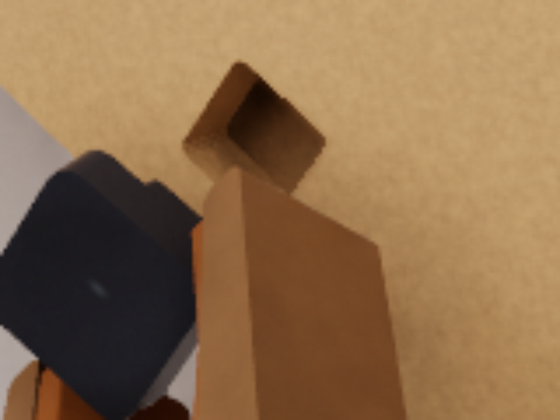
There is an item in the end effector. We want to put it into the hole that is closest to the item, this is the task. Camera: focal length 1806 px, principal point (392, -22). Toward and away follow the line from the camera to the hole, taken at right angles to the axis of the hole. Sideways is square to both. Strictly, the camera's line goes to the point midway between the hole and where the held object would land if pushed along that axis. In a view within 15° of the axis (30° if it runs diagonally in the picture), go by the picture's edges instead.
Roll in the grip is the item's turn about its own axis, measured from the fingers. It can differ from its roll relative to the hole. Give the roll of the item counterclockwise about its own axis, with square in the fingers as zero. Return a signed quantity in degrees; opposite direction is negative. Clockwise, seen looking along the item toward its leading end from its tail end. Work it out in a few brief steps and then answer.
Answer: Across its leading end, its midline runs from (128, 213) to (207, 282)
Square in the fingers, that would run from (133, 206) to (201, 289)
So it's rolled about 11° counterclockwise
So: 11

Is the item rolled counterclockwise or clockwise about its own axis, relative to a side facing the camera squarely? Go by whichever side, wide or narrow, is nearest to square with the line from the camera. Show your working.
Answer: Across its leading end, its midline runs from (128, 213) to (207, 282)
Square to the camera, that would run from (139, 202) to (195, 293)
So it's rolled about 21° counterclockwise
So: Counterclockwise

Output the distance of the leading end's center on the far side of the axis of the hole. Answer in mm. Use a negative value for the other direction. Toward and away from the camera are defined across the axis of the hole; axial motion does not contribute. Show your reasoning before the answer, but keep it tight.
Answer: Leading end at (167, 247), hole at (251, 144)
Gap along the axis ≈ 11.5 mm
Pushed straight in, it lands at (245, 212)
Its miss has a component of 32.2 px farther from the camera
Scale that way ≈ 9.53 px/mm
Offset = 32.2 / 9.53 = 3.4 mm
So: 3.4

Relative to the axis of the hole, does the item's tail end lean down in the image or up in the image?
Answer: Down

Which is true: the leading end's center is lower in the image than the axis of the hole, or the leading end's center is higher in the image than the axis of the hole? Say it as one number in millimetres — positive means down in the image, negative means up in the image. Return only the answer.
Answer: 5.1

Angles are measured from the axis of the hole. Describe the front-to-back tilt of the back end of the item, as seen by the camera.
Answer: Leaning toward the camera

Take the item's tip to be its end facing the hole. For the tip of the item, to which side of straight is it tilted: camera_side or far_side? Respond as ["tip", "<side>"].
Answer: ["tip", "far_side"]
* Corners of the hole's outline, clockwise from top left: (238, 55), (328, 140), (265, 232), (178, 148)
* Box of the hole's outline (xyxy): [178, 55, 328, 232]
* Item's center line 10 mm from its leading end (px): (100, 289)
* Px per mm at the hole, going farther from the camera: 9.6
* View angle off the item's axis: 36°
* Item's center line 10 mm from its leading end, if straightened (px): (90, 283)
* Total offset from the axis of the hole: 6.1 mm
